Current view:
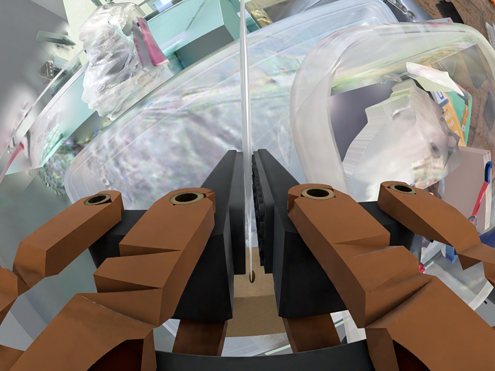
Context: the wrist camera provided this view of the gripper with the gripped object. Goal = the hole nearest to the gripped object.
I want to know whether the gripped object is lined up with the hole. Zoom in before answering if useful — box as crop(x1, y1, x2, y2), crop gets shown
crop(200, 220, 300, 320)
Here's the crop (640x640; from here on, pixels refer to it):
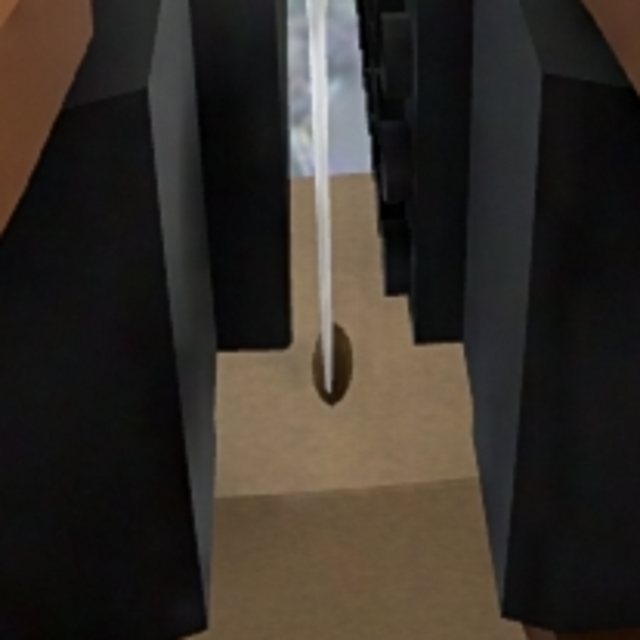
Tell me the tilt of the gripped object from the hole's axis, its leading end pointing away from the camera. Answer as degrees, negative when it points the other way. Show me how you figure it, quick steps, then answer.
Leading end at (328, 385)
20 mm back along its center line: (321, 164)
If it were straight, that would be at (316, 207)
The difference has a component of 52.4 px away from the camera
At about 8.5 px/mm, that's 52.4 / 8.5 = 6.2 mm
Its tail end leans asin(6.2 / 20) = 18° that way, so its leading end points toward the camera
Final answer: -18
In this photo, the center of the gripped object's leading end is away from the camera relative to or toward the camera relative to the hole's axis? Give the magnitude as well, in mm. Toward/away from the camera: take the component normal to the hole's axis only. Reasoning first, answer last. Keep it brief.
Leading end at (328, 385), hole at (332, 363)
Gap along the axis ≈ 0.5 mm
Pushed straight in, it lands at (328, 388)
Its miss has a component of 25.1 px toward the camera
Scale that way ≈ 8.73 px/mm
Offset = 25.1 / 8.73 = 2.9 mm
Final answer: 2.9 mm toward
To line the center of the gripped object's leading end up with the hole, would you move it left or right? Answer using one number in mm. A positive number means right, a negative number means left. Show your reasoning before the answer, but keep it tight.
Leading end at (328, 385), hole at (332, 363)
Gap along the axis ≈ 0.5 mm
Pushed straight in, it lands at (328, 388)
Its miss has a component of 5.5 px left
Scale that way ≈ 12.08 px/mm
Offset = 5.5 / 12.08 = 0.5 mm
Final answer: 0.5
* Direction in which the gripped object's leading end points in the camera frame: [0.03, 0.99, 0.11]
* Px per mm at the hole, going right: 12.0
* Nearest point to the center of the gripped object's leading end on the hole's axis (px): (332, 359)
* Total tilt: 18°
